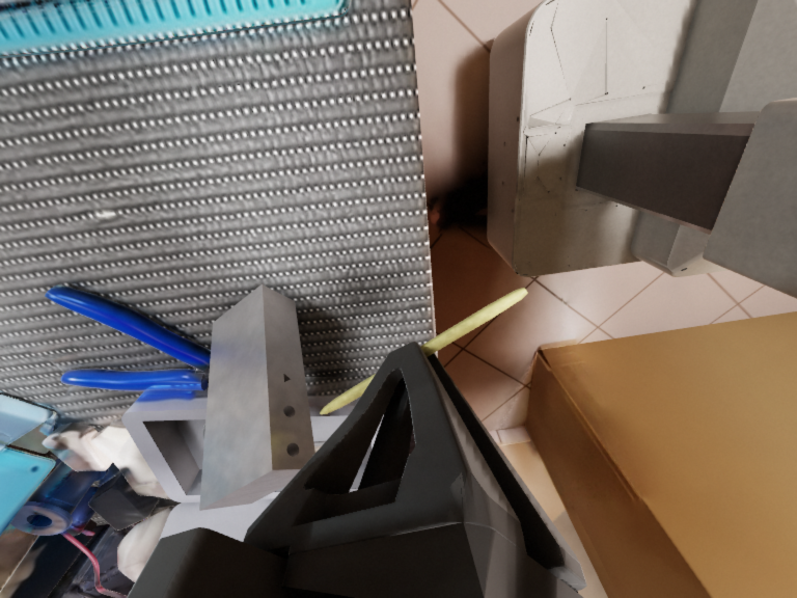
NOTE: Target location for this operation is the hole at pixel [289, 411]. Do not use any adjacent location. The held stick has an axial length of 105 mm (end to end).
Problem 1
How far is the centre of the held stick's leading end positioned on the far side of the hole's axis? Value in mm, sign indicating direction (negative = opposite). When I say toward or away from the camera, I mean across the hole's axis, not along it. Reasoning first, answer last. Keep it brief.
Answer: Leading end at (320, 413), hole at (289, 411)
Gap along the axis ≈ 12.9 mm
Pushed straight in, it lands at (300, 425)
Its miss has a component of 4.1 px farther from the camera
Scale that way ≈ 1.54 px/mm
Offset = 4.1 / 1.54 = 2.7 mm
=> 2.7

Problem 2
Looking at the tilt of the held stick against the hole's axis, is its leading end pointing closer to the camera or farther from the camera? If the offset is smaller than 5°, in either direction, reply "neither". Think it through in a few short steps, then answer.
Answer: Leading end at (320, 413)
50 mm back along its center line: (408, 360)
If it were straight, that would be at (408, 362)
The difference has a component of 0.3 px farther from the camera
At about 0.79 px/mm, that's 0.3 / 0.79 = 0.4 mm
Its rear end leans asin(0.4 / 50) = 0° that way
=> neither

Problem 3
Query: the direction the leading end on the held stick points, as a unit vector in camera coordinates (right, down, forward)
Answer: [-0.80, 0.54, 0.25]

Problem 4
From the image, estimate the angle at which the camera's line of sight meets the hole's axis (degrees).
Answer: 49

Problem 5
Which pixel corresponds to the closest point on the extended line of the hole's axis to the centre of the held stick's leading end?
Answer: (309, 399)
